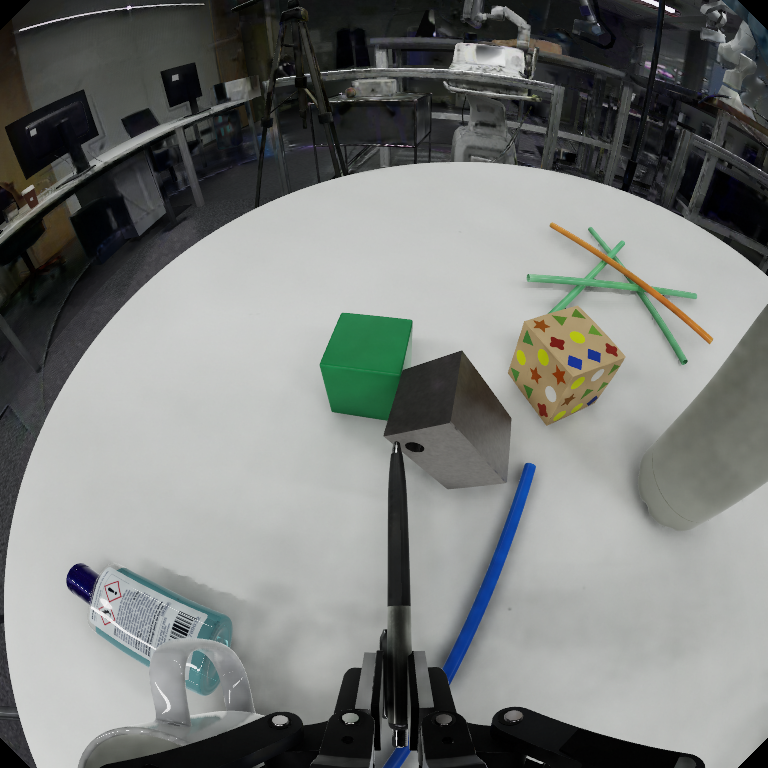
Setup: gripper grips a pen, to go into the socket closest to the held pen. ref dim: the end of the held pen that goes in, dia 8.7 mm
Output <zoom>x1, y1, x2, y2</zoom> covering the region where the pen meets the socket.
<zoom>350, 410, 460, 520</zoom>
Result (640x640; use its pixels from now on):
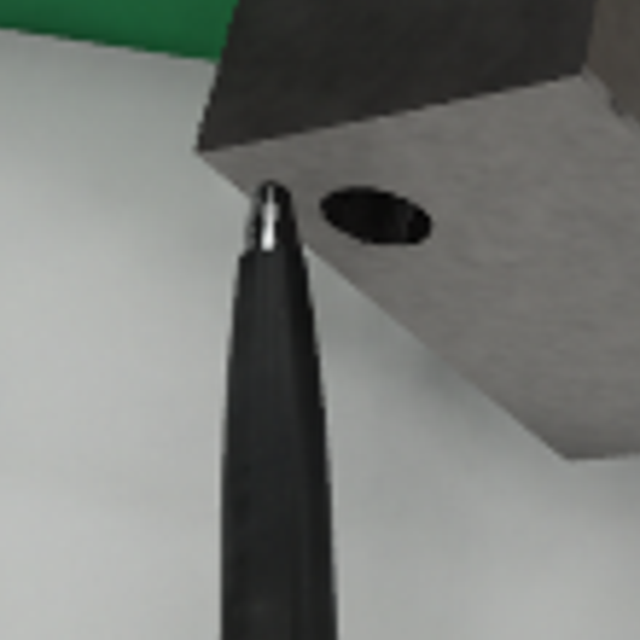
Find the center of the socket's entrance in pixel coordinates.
[376, 217]
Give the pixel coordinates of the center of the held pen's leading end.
[270, 189]
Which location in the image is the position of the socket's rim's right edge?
[432, 231]
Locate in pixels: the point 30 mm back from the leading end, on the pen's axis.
[276, 523]
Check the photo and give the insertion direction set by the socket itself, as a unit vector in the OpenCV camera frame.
[0.25, -0.76, 0.60]
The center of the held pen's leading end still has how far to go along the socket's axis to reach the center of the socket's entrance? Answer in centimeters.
0.3 cm
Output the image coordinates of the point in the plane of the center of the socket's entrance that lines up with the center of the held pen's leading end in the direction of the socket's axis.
[279, 155]
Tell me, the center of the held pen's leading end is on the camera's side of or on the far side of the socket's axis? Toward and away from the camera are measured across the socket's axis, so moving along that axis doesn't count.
camera's side
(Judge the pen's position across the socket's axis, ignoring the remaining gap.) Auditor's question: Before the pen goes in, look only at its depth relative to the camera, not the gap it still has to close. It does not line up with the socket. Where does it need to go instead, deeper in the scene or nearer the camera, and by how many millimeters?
Deeper in the scene, 6 mm
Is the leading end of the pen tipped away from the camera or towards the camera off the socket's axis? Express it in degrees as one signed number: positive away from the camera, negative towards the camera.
4.6
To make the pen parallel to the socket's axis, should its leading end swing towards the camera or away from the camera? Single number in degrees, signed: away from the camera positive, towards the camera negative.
-4.6
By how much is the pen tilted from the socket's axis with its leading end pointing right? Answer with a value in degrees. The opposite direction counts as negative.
-14.0
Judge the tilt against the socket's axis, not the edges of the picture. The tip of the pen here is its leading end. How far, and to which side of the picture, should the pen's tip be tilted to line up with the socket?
14.0° to the right
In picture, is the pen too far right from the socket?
No
